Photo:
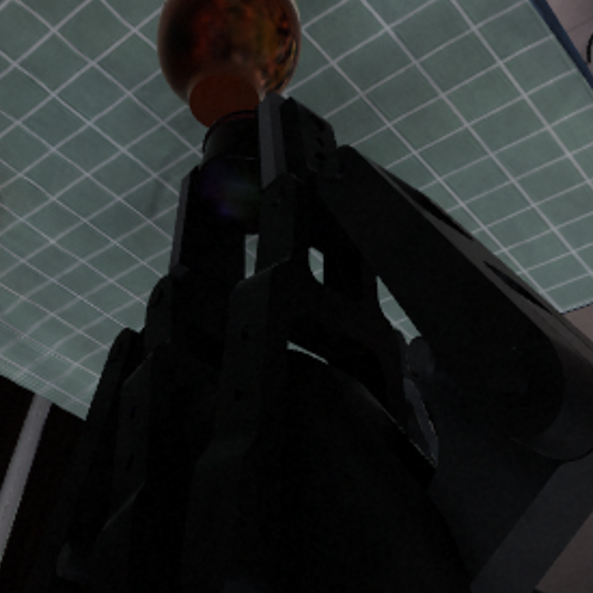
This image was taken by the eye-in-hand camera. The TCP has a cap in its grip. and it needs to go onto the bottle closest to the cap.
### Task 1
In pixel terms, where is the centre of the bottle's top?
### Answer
[224, 103]
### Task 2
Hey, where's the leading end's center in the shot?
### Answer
[253, 152]
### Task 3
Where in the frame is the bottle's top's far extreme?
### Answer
[224, 131]
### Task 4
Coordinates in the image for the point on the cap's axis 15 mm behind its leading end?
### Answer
[246, 183]
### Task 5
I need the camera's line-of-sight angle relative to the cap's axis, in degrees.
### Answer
38.3
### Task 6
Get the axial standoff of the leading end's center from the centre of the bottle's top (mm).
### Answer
22.7
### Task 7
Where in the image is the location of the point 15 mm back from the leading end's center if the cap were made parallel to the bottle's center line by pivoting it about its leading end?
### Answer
[253, 188]
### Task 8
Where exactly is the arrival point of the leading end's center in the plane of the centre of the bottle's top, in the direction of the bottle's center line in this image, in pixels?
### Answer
[252, 109]
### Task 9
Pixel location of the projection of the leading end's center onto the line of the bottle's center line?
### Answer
[221, 147]
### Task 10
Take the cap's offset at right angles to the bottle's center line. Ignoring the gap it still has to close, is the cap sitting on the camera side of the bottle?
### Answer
No
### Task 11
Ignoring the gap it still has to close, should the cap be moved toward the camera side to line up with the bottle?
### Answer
Yes
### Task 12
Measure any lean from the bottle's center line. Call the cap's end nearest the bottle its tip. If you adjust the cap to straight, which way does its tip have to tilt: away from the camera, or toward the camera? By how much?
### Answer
Toward the camera, 5.5 degrees
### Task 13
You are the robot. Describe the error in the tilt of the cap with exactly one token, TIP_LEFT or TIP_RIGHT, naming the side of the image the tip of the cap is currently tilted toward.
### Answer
TIP_RIGHT
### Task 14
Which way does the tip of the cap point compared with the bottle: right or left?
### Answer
Right
